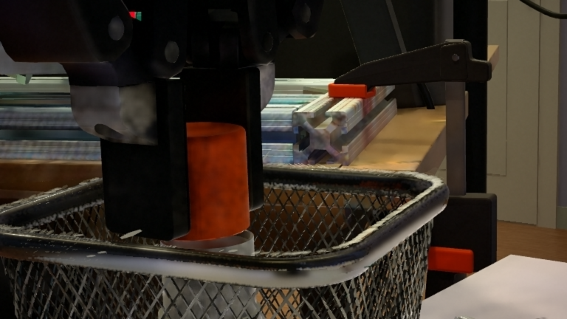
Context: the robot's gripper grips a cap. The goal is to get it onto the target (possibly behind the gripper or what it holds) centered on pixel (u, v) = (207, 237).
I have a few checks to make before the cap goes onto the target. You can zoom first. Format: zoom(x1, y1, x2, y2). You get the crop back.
zoom(100, 90, 320, 310)
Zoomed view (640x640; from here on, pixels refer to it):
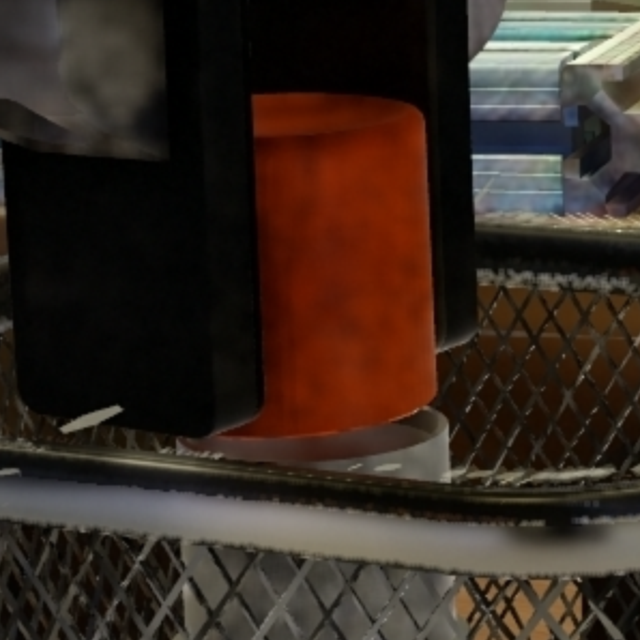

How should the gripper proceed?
Shift the cap 2.7 mm right and 1.6 mm away from the camera. Then slide it straight on.
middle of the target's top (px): (312, 427)
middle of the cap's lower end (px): (280, 399)
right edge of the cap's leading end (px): (436, 391)
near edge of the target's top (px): (314, 462)
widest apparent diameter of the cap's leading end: 315 px
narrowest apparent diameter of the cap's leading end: 76 px
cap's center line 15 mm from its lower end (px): (272, 230)
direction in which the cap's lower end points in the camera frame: [0.03, 0.98, 0.18]
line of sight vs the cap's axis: 76 degrees
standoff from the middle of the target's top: 3.1 mm
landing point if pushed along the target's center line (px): (281, 433)
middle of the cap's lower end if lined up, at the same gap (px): (311, 393)
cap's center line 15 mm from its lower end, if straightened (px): (272, 230)
